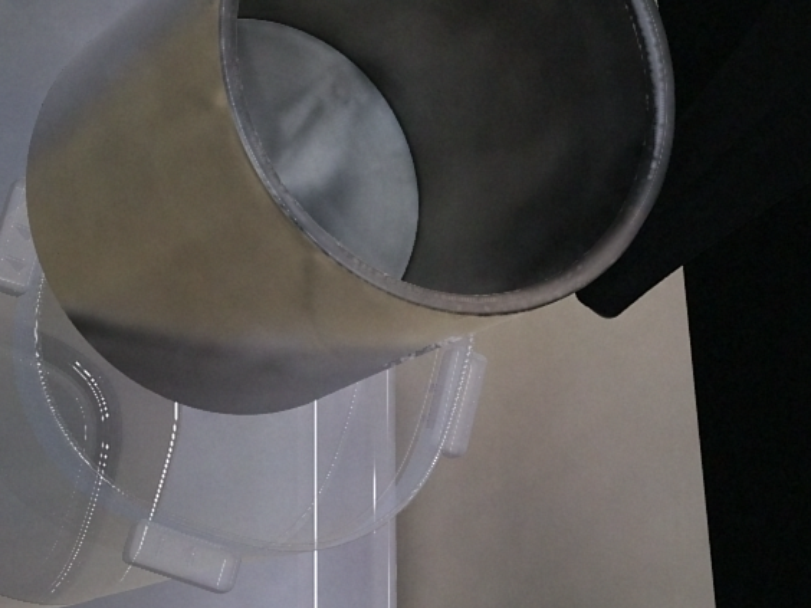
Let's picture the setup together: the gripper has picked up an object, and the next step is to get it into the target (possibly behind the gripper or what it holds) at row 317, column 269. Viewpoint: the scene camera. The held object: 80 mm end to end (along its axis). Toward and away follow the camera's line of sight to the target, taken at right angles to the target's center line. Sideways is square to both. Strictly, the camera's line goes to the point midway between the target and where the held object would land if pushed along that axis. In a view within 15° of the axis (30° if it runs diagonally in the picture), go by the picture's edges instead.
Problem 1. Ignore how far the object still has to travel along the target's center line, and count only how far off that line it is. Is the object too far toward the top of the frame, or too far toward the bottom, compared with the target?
Too far toward the top

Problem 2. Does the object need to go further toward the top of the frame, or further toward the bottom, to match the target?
Further toward the bottom

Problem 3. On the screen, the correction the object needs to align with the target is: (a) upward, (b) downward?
(b) downward
